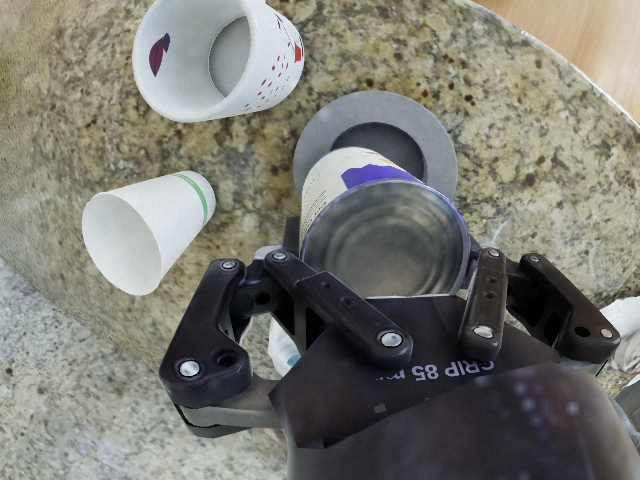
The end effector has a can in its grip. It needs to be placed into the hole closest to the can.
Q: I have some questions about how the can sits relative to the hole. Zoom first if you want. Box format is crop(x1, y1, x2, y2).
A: crop(270, 90, 520, 340)
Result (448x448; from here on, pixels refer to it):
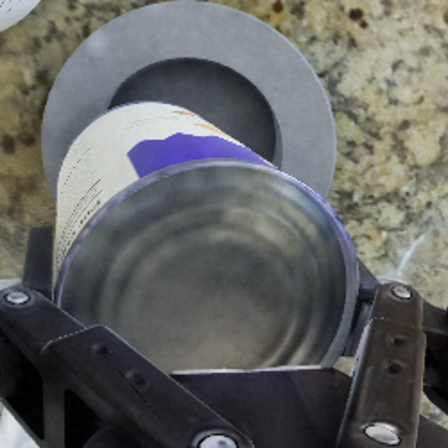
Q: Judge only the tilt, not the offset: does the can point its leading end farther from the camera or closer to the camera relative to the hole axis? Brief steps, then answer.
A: Leading end at [148, 191]
50 mm back along its center line: [169, 232]
If it were straight, that would be at [133, 238]
The difference has a component of 13.0 px closer to the camera
At about 2.81 px/mm, that's 13.0 / 2.81 = 4.6 mm
Its rear end leans asin(4.6 / 50) = 5° that way, so its leading end points farther from the camera
=> farther
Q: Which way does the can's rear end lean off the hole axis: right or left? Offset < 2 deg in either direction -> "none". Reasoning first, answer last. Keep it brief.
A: Leading end at [148, 191]
50 mm back along its center line: [169, 232]
If it were straight, that would be at [133, 238]
The difference has a component of 33.5 px right
At about 3.05 px/mm, that's 33.5 / 3.05 = 11.0 mm
Its rear end leans asin(11.0 / 50) = 13° that way, so its leading end points left
=> right
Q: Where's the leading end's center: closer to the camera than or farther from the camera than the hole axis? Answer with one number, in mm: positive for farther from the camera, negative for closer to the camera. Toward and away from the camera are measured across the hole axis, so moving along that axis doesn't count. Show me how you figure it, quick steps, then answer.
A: Leading end at [148, 191], hole at [187, 152]
Gap along the axis ≈ 11.9 mm
Pushed straight in, it lands at [150, 183]
Its miss has a component of 38.1 px farther from the camera
Scale that way ≈ 2.27 px/mm
Offset = 38.1 / 2.27 = 16.8 mm
=> 16.8
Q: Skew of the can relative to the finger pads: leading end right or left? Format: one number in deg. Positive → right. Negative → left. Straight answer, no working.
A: 0
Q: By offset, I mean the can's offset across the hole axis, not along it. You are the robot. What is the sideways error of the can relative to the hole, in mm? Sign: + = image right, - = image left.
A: -12.2 mm
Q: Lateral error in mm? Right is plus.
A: -12.2 mm
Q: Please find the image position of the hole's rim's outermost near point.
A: [208, 60]
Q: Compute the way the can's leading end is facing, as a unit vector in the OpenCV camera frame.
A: [-0.04, -0.39, 0.92]
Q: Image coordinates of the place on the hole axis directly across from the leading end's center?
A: [186, 160]
